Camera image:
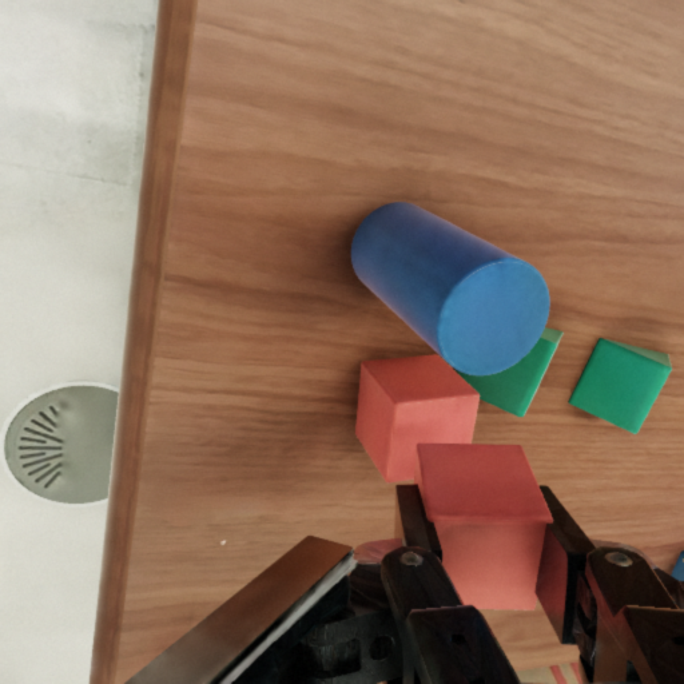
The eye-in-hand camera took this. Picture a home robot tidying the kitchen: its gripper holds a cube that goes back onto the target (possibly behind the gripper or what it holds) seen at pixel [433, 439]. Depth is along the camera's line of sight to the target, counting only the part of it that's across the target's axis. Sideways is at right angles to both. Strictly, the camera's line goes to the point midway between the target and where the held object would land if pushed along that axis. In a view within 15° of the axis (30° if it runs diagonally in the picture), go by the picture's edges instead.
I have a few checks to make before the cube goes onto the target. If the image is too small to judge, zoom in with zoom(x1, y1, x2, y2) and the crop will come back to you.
zoom(300, 280, 620, 600)
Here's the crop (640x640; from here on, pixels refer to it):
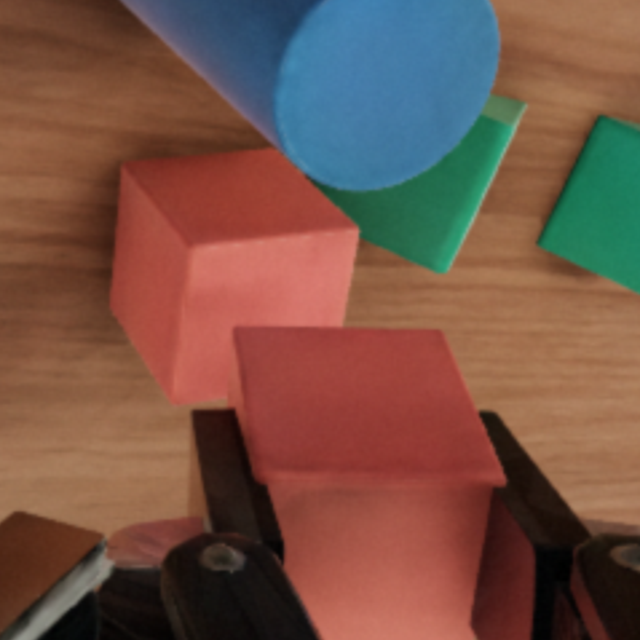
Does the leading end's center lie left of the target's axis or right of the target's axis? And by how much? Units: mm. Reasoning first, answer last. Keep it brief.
Leading end at (327, 412), target at (266, 319)
Gap along the axis ≈ 23.2 mm
Pushed straight on, it lands at (255, 322)
Its miss has a component of 10.5 px left
Scale that way ≈ 6.37 px/mm
Offset = 10.5 / 6.37 = 1.6 mm
So: left, 1.6 mm
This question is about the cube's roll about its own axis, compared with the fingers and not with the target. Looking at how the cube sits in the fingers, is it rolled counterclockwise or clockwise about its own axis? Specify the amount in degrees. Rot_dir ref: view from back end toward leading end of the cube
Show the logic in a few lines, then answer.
Across its leading end, its midline runs from (224, 410) to (430, 414)
Square in the fingers, that would run from (224, 411) to (430, 412)
So it's rolled about 1° clockwise
So: clockwise, 1°
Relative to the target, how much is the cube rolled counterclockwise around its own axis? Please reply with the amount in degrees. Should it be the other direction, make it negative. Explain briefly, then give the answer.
Across its leading end, its midline runs from (224, 410) to (430, 414)
Matched to the target, that would run from (225, 405) to (429, 419)
So it's rolled about 3° counterclockwise
So: 3
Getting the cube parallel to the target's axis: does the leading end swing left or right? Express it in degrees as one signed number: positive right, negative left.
-16
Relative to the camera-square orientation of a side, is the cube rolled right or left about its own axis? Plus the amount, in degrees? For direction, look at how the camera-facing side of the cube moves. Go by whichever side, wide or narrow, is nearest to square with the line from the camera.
right, 16°
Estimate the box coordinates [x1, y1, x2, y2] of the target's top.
[171, 226, 363, 410]
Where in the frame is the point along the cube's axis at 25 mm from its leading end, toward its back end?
(360, 544)
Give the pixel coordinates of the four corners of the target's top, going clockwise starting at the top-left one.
(189, 246), (363, 226), (335, 384), (171, 410)
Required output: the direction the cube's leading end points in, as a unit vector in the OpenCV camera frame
[0.02, -0.43, 0.90]
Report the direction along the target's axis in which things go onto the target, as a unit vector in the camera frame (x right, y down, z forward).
[-0.32, -0.41, 0.86]
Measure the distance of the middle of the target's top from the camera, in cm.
19.7 cm
